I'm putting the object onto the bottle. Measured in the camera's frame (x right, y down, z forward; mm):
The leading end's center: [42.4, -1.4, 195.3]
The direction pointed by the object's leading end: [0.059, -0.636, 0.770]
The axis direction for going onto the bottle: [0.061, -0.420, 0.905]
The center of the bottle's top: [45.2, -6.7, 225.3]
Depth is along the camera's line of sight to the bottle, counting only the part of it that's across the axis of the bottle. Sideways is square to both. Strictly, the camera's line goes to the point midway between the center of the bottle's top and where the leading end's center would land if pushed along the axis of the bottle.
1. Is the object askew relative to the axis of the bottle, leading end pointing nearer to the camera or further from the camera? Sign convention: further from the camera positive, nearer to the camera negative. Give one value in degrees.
-14
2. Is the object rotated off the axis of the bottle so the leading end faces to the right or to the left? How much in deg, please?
5° right
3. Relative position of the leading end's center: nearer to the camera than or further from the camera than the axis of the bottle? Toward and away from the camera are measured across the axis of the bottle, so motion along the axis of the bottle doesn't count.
Nearer
